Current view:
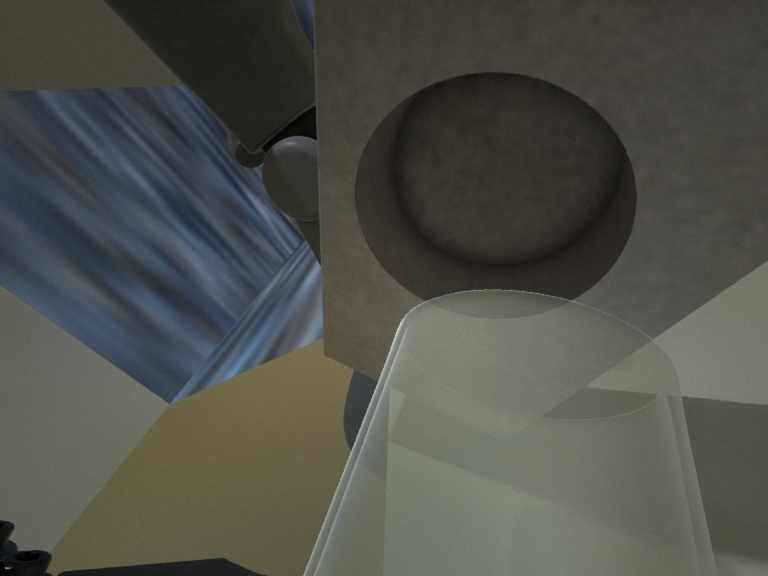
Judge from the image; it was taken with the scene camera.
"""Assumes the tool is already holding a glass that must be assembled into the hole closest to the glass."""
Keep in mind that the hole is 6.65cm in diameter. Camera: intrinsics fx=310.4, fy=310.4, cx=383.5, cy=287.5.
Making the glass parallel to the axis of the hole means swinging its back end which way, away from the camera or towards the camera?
Towards
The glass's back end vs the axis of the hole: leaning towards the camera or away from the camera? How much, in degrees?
Away, 7°
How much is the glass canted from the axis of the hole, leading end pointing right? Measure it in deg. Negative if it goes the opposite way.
-3
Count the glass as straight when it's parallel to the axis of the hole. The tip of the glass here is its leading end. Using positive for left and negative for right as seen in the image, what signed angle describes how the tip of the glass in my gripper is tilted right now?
3°
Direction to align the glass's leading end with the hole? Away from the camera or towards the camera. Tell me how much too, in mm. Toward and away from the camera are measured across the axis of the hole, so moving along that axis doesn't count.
Towards, 27.5 mm
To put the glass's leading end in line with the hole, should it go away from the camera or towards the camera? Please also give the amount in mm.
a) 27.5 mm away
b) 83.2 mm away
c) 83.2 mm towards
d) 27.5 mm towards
d
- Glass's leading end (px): (512,367)
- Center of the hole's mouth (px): (470,227)
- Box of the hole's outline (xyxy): [354, 73, 636, 318]
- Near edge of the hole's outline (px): (494,71)
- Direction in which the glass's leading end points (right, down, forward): [0.34, -0.75, 0.57]
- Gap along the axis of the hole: 18.3 mm
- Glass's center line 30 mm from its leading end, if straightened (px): (492,491)
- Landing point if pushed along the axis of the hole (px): (520,317)
